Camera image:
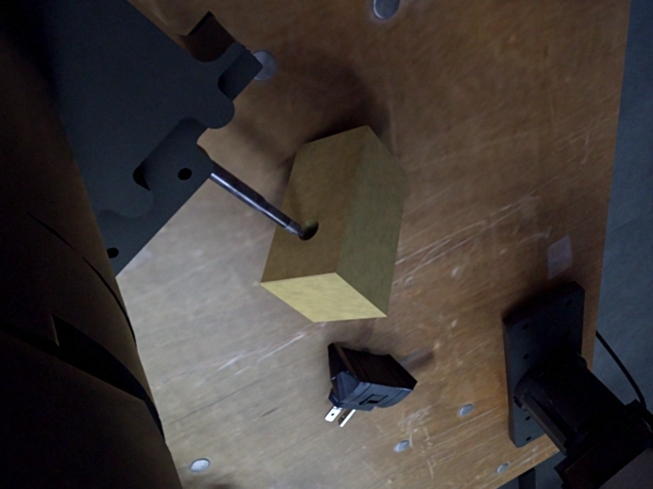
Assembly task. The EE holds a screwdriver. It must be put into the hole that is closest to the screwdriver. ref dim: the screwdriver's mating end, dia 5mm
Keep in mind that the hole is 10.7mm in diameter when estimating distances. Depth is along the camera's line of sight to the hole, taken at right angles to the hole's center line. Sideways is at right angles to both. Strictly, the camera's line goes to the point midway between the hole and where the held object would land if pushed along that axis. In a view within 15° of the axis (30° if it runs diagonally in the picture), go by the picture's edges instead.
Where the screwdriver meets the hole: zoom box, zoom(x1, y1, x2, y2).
zoom(250, 180, 350, 280)
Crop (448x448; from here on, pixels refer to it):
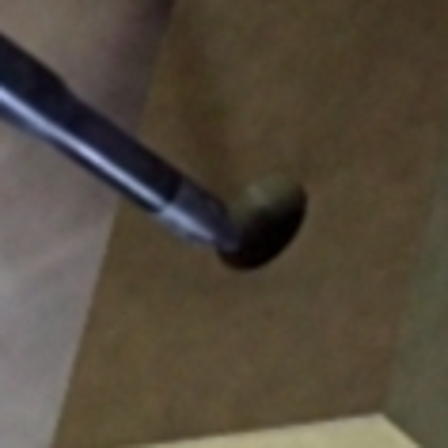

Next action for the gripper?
Tilt the screwdriver's tail end 4° up in the image, pivoting on its leading end. Shift the screwdriver 3.0 mm up in the image. Then slide it straight in.
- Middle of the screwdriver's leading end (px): (236, 243)
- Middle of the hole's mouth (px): (260, 222)
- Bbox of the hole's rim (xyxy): [215, 175, 307, 271]
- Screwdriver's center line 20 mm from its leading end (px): (95, 144)
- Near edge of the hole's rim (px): (288, 246)
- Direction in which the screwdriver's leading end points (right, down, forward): [0.60, 0.43, 0.68]

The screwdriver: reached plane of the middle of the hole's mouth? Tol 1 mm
Yes
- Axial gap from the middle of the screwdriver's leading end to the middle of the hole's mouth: 0.8 mm
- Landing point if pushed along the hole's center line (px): (240, 247)
